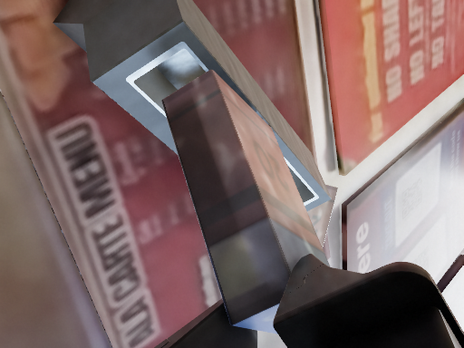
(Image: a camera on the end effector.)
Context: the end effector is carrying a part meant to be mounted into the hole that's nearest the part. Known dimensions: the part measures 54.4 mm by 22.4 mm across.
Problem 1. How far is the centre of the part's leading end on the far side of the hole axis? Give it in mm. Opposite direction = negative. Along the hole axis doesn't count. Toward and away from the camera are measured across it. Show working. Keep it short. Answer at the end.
Leading end at [221, 115], hole at [197, 105]
Gap along the axis ≈ 12.0 mm
Pushed straight in, it lands at [214, 95]
Its miss has a component of 4.7 px nearer to the camera
Scale that way ≈ 1.74 px/mm
Offset = 4.7 / 1.74 = 2.7 mm
Final answer: -2.7
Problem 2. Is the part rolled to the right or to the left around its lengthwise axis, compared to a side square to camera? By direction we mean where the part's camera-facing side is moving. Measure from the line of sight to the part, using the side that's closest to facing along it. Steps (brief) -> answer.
Across its leading end, its midline runs from [198, 129] to [245, 101]
Square to the camera, that would run from [194, 125] to [247, 105]
So it's rolled about 17° to the left
Final answer: Left
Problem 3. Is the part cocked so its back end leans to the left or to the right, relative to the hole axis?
Right
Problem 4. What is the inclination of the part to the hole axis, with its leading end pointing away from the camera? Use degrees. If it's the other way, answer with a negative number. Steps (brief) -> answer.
If it were straight, the part would be seen about 46° from end-on
It's seen about 55° from end-on
Its back end leans 55 - 46 = 9° further from the camera, so its leading end points nearer to the camera
Final answer: -9
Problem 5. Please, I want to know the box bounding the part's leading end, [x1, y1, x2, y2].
[160, 68, 272, 153]
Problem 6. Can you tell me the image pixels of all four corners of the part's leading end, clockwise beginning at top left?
[160, 100], [211, 68], [272, 128], [228, 153]
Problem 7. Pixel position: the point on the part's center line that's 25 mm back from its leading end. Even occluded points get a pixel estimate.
[240, 167]
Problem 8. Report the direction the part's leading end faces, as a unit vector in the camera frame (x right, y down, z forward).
[-0.30, -0.83, 0.48]
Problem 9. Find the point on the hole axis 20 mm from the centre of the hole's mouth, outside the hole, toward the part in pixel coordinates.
[208, 140]
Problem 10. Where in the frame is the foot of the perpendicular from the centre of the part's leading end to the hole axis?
[203, 126]
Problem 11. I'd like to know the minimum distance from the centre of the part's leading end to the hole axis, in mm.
8.3
